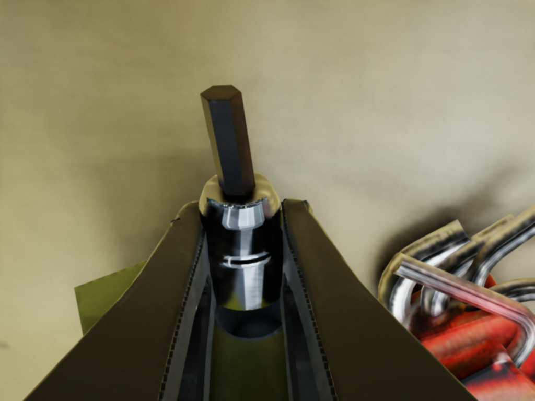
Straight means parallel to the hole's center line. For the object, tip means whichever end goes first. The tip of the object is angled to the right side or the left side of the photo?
It is angled to the left side.
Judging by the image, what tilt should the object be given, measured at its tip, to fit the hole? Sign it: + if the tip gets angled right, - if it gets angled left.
6.6°
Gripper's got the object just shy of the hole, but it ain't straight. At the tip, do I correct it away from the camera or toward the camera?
Away
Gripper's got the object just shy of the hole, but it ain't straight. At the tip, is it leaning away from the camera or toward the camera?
Toward
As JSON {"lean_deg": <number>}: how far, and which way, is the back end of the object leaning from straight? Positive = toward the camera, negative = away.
{"lean_deg": -14.4}
